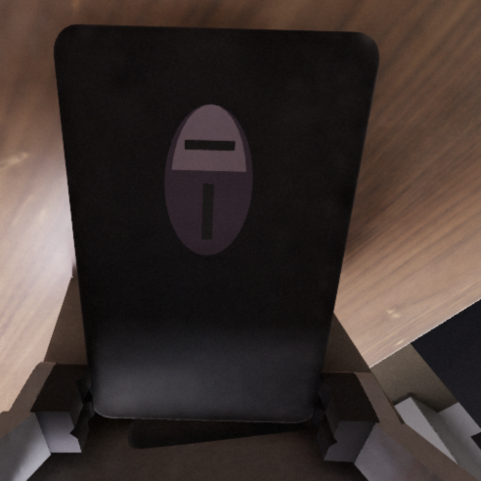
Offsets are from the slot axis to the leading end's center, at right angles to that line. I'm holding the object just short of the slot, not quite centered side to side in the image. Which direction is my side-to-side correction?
Rightward.
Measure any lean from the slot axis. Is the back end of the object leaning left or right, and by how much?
Left, 2.0°
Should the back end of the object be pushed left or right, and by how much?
Right, 2.0°
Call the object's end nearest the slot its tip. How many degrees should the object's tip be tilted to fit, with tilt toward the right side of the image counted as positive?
-2.0°
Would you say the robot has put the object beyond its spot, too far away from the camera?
No
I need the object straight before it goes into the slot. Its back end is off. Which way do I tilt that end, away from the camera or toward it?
Toward the camera.
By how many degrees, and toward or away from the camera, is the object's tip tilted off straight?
17.2 degrees, toward the camera.
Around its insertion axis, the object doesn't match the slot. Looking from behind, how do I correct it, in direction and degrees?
Counter-clockwise by 7.8°
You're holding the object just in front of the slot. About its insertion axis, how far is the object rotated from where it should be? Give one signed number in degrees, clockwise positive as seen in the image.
+7.8°
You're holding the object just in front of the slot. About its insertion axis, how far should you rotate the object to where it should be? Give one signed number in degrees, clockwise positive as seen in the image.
-7.8°
